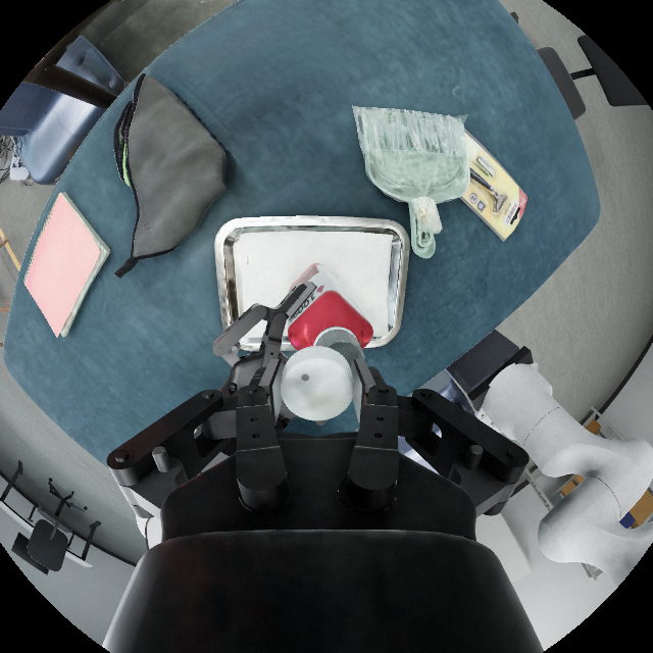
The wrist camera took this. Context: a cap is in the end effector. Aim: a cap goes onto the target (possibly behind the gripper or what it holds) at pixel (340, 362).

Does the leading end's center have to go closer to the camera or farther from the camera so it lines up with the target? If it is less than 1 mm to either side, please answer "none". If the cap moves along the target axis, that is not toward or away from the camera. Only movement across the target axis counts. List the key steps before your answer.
Leading end at [317, 377], target at [340, 362]
Gap along the axis ≈ 25.4 mm
Pushed straight on, it lands at [313, 355]
Its miss has a component of 12.6 px closer to the camera
Scale that way ≈ 1.23 px/mm
Offset = 12.6 / 1.23 = 10.2 mm
Final answer: farther

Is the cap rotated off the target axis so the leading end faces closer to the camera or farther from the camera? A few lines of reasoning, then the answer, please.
If it were straight, the cap would be seen about 36° from end-on
It's seen about 29° from end-on
Its tail end leans 36 - 29 = 7° closer to the camera, so its leading end points farther from the camera
Final answer: farther

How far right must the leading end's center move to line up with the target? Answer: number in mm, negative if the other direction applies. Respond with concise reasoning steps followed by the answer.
Leading end at [317, 377], target at [340, 362]
Gap along the axis ≈ 25.4 mm
Pushed straight on, it lands at [313, 355]
Its miss has a component of 24.5 px left
Scale that way ≈ 1.45 px/mm
Offset = 24.5 / 1.45 = 16.9 mm
Final answer: 16.9

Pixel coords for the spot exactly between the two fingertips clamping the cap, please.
[317, 378]

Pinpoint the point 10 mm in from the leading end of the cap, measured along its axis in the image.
[317, 385]

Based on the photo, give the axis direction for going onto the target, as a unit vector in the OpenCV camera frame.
[-0.12, -0.42, 0.90]

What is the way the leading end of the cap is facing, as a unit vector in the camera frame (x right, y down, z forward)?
[-0.05, -0.31, 0.95]

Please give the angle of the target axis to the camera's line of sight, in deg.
34

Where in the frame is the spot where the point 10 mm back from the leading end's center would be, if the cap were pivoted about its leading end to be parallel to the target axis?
[318, 387]
